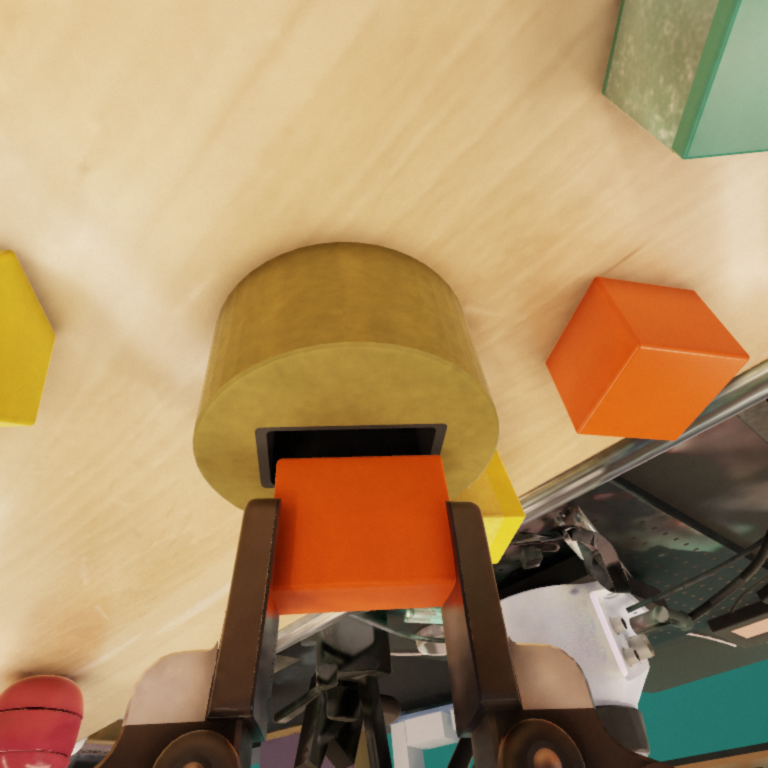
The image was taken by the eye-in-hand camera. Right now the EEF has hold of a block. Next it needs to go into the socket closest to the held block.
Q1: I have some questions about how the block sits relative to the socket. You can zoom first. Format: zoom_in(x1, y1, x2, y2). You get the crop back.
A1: zoom_in(200, 340, 490, 630)
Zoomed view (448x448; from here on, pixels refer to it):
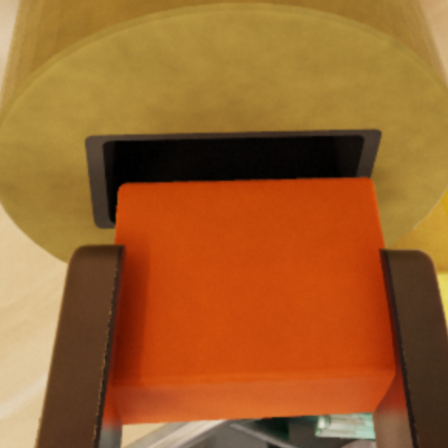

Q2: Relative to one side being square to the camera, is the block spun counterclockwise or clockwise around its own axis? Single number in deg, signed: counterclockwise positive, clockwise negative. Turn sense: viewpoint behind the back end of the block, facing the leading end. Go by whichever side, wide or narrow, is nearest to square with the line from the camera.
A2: -3

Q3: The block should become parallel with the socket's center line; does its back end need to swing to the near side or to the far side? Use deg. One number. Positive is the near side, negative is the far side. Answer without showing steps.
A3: -1

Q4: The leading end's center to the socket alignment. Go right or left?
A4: left

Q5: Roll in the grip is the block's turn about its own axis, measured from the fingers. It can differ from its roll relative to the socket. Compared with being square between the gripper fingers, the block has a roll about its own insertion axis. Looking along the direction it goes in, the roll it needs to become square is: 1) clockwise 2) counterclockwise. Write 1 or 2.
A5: 1

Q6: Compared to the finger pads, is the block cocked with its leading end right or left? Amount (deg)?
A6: 2 degrees left

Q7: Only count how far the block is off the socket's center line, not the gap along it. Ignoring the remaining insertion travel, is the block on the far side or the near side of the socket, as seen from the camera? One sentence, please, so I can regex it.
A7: It is on the far side.

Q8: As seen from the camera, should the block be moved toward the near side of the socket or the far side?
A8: near
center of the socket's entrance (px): (232,181)
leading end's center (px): (245,215)
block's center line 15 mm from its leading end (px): (249,305)
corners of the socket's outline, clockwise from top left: (99,141), (365,134), (346,215), (110,224)
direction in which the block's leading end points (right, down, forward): [-0.07, -0.70, 0.71]
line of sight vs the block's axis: 55 degrees
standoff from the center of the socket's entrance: 5.0 mm
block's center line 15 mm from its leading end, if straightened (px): (251,306)
